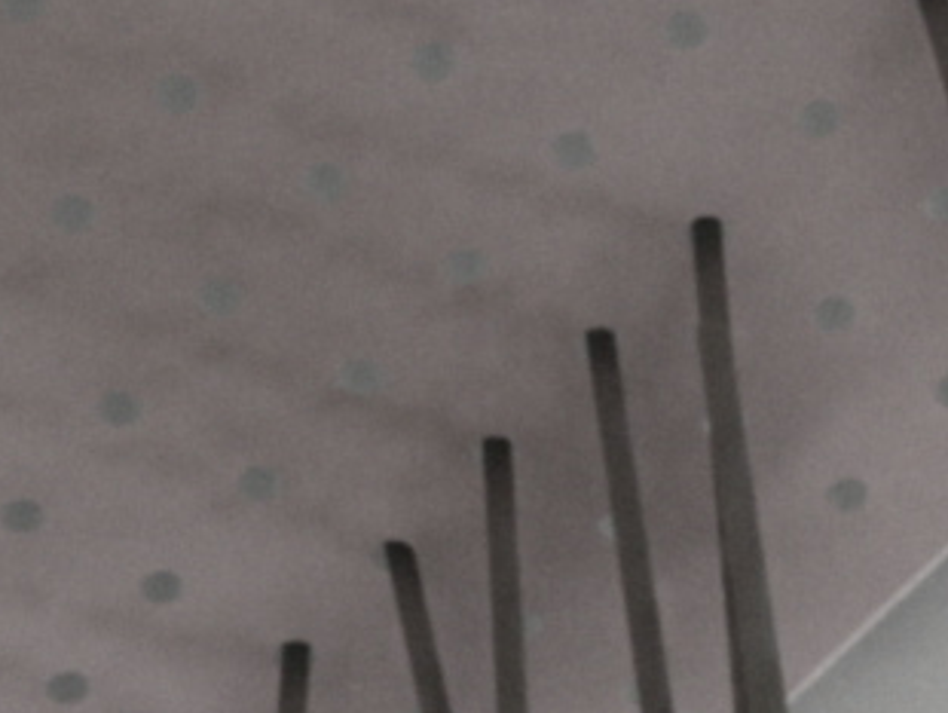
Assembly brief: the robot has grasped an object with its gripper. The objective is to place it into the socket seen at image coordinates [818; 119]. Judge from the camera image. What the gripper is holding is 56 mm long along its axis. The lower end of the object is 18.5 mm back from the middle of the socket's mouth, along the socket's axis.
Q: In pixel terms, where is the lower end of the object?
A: (711, 322)

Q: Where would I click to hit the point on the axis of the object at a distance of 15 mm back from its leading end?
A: (742, 534)

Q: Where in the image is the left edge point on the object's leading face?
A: (694, 325)

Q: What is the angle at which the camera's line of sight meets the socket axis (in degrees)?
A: 35.9

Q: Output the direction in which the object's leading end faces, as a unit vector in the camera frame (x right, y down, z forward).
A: [-0.15, -0.65, 0.75]

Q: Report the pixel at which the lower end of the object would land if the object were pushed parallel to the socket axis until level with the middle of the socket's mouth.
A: (681, 114)

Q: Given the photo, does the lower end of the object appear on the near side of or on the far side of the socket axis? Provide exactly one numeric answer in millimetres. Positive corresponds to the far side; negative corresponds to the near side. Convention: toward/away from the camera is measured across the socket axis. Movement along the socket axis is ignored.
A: -1.8

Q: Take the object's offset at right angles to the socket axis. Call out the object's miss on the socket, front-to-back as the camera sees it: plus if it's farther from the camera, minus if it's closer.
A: -1.8 mm

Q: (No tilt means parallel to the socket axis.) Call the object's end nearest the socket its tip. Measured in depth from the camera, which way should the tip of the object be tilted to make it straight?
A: Away from the camera

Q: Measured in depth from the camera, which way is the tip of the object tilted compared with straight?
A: Toward the camera

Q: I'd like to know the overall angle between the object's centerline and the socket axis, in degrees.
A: 4.3
